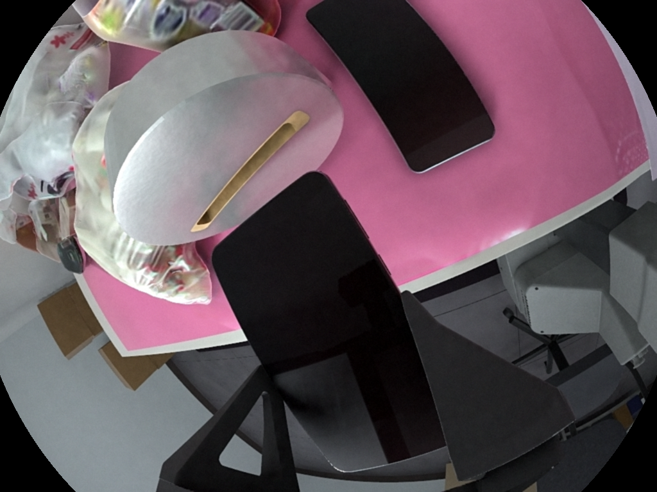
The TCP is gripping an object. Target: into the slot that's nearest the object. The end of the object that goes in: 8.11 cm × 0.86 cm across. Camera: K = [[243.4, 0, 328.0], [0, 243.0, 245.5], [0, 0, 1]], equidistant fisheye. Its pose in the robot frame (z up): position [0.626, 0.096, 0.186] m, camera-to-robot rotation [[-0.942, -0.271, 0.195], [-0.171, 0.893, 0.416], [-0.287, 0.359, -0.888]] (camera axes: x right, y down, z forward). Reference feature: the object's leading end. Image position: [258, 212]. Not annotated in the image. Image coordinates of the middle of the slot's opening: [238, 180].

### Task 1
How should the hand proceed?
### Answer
Swing the object's back end 2.9° to the right and 6.0° further from the camera, pivoting on its leading end. Roll it 11.2° anticlockwise, as seen from its back end. Move the object 1 mm to the left and 3 mm nearer to the camera. Then guide it straight in.
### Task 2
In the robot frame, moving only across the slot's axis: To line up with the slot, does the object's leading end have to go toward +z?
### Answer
Yes
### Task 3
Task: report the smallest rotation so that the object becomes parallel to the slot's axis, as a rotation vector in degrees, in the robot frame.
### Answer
[-4, -5, -1]
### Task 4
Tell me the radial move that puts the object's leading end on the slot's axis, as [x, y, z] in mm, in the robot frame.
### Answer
[0.0, -1.0, 2.8]
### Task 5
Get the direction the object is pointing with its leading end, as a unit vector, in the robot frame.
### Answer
[0.73, -0.60, -0.33]
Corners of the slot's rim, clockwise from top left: [286, 121], [299, 127], [209, 223], [195, 225]
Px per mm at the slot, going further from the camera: 0.9
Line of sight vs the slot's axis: 61.8°
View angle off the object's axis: 64.6°
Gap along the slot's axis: 20 mm
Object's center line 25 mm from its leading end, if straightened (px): [282, 254]
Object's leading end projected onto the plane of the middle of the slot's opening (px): [241, 181]
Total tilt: 6.6°
